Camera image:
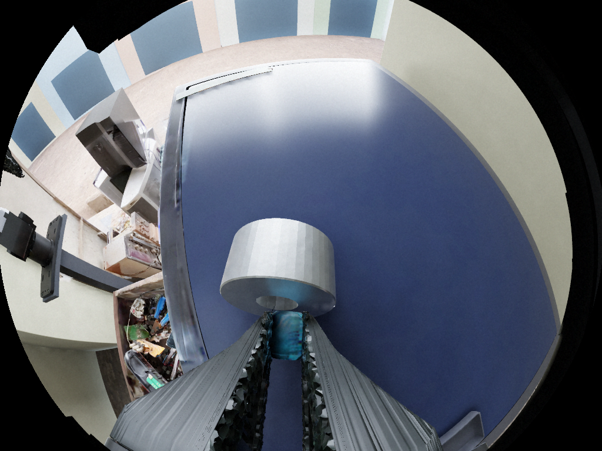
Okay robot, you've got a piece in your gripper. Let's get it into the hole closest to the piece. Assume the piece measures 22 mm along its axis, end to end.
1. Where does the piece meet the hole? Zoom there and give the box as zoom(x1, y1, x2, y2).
zoom(220, 250, 350, 380)
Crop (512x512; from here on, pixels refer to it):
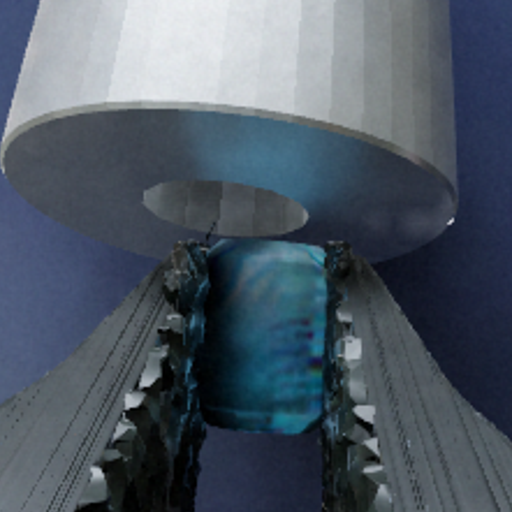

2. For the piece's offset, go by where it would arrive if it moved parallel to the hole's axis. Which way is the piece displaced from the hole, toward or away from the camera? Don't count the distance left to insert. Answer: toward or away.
toward

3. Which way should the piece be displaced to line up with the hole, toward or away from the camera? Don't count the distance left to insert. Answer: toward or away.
away

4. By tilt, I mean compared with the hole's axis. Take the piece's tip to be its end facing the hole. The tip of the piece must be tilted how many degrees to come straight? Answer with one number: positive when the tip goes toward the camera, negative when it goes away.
-11.5°

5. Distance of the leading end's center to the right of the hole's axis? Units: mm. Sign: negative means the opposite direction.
6.0

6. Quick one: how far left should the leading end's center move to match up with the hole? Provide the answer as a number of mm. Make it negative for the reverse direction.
6.0

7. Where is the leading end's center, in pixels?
x=271, y=246

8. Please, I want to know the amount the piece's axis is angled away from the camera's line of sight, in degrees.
84.1°

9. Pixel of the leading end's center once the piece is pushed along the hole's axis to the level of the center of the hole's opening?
x=274, y=206
